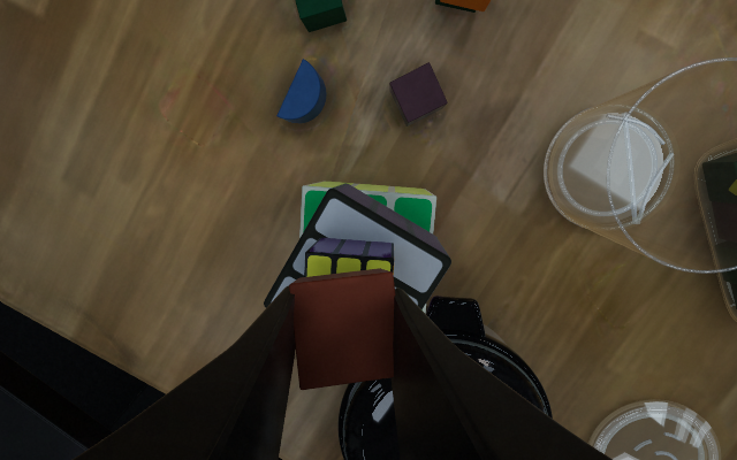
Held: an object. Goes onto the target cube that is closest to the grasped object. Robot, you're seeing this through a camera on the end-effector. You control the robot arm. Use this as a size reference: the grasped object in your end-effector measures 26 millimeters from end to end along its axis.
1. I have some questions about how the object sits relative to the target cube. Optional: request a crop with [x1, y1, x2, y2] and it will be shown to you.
[240, 190, 450, 400]
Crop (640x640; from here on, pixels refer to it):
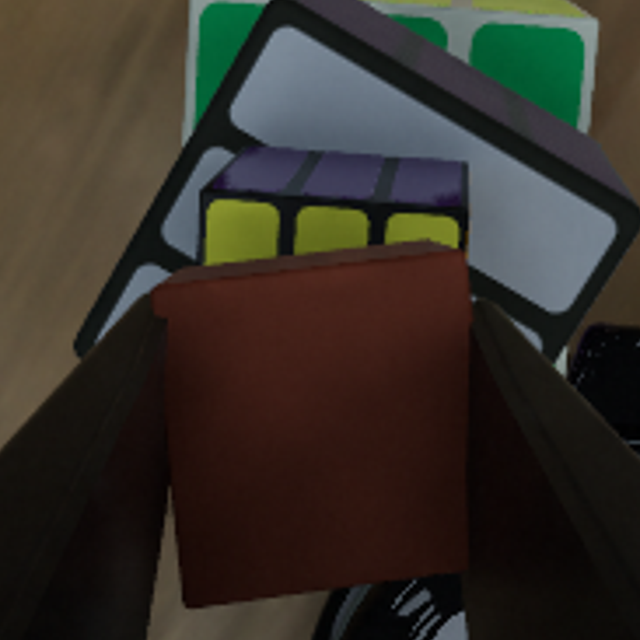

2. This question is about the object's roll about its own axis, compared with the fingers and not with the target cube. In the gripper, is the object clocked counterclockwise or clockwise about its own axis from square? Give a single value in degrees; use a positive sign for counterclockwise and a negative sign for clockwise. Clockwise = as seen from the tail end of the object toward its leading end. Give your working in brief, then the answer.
Across its leading end, its midline runs from (190, 397) to (446, 365)
Square in the fingers, that would run from (189, 378) to (447, 384)
So it's rolled about 8° counterclockwise
Answer: 8

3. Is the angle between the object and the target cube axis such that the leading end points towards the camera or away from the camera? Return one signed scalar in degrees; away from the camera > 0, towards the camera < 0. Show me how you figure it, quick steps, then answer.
If it were straight, the object would be seen about 21° from end-on
It's seen about 8° from end-on
Its tail end leans 21 - 8 = 13° towards the camera, so its leading end points away from the camera
Answer: 13

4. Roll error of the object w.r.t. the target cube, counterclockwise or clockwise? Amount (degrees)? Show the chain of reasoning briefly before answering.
Across its leading end, its midline runs from (190, 397) to (446, 365)
Matched to the target cube, that would run from (189, 374) to (447, 387)
So it's rolled about 10° counterclockwise
Answer: Counterclockwise, 10 deg

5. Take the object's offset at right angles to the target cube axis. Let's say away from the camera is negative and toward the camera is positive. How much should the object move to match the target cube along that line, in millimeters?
+2.1 mm

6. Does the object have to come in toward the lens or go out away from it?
in

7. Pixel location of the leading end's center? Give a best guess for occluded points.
(319, 381)

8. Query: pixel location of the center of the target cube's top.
(326, 330)

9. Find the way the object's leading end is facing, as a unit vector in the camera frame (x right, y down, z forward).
[-0.08, 0.06, 1.00]

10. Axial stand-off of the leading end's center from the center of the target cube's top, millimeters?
9.2 mm

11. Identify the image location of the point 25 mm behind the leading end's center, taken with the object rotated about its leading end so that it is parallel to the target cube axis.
(285, 489)

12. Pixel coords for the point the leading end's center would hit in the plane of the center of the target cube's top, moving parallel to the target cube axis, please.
(328, 351)
